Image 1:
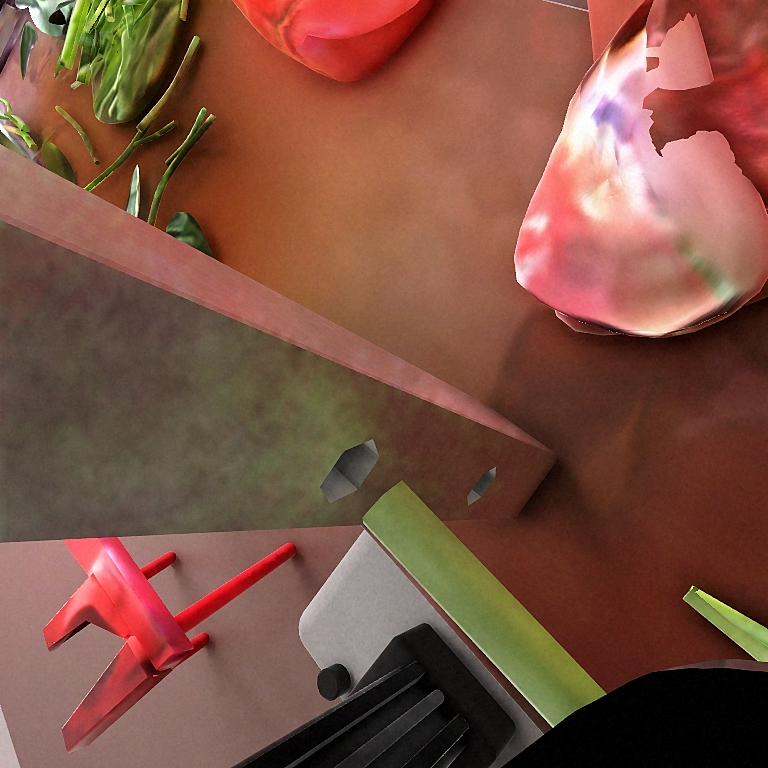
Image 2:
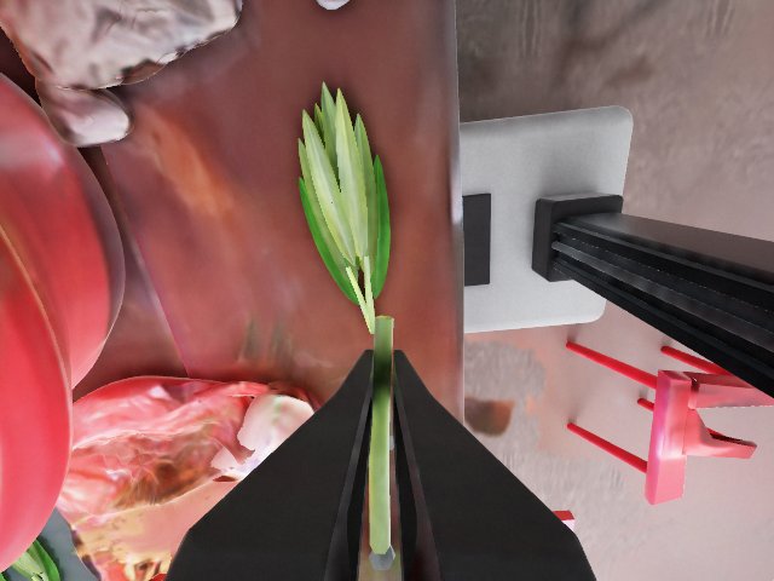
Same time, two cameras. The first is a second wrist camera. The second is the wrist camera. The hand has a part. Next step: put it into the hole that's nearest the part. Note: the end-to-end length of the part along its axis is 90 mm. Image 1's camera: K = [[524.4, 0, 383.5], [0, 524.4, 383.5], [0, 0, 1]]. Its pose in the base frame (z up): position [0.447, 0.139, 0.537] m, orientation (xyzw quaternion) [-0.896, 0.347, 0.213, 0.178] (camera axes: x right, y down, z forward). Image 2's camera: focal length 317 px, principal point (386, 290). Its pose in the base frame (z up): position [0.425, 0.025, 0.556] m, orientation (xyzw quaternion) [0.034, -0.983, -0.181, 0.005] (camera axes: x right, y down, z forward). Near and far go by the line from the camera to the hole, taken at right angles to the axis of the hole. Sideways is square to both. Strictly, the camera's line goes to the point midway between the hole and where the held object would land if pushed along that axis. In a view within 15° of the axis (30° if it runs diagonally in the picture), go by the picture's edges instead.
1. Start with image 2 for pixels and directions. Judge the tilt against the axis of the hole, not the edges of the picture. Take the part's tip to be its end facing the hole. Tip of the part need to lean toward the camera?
No

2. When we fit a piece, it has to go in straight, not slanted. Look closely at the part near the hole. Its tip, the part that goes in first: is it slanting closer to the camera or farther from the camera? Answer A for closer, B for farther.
A

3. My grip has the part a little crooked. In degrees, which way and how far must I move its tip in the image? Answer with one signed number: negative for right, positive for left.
-13°

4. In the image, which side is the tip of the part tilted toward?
Left

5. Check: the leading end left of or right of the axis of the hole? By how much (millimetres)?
right, 0.2 mm
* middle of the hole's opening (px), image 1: (351, 471)
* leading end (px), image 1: (381, 501)
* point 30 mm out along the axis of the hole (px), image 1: (533, 642)
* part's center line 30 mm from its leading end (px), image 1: (558, 697)
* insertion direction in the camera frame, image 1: [-0.68, -0.52, 0.51]
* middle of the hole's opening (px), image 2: (382, 555)
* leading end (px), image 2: (380, 545)
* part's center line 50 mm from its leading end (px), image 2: (382, 425)
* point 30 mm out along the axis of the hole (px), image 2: (368, 503)
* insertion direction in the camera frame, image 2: [0.15, 0.92, 0.35]
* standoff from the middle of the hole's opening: 6.1 mm
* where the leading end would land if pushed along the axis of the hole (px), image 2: (382, 555)
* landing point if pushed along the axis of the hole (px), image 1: (351, 472)
